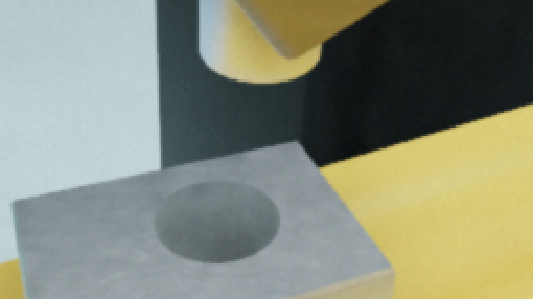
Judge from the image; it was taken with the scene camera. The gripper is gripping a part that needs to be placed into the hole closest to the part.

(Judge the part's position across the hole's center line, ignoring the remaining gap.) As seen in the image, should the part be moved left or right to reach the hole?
Left
